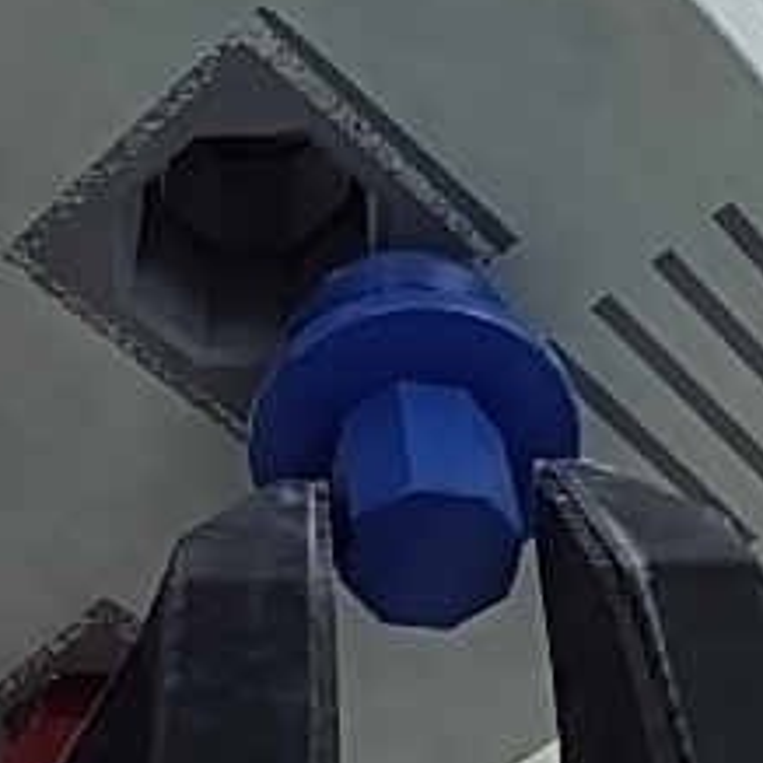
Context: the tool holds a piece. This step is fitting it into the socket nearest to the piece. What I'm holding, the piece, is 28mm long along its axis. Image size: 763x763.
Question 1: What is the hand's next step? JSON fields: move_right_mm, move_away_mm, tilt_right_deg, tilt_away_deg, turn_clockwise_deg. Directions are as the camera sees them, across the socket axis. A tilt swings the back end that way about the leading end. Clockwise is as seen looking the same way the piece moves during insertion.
{"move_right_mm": -11.0, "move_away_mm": -8.0, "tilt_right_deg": -1, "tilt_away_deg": 6, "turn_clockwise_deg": 0}

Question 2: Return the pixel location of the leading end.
[400, 345]

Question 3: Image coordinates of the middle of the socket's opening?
[250, 249]

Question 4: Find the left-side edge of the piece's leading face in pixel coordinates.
[289, 351]

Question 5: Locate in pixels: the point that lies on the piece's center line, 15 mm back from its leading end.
[415, 449]

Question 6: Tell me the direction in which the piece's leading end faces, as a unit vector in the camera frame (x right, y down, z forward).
[-0.05, -0.58, 0.81]

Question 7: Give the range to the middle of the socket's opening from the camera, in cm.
11.8 cm

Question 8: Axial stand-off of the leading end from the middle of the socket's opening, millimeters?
2.0 mm

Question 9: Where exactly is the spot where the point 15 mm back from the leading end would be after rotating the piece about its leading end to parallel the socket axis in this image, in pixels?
[414, 466]

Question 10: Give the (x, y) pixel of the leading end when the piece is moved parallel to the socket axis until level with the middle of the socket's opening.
[398, 330]
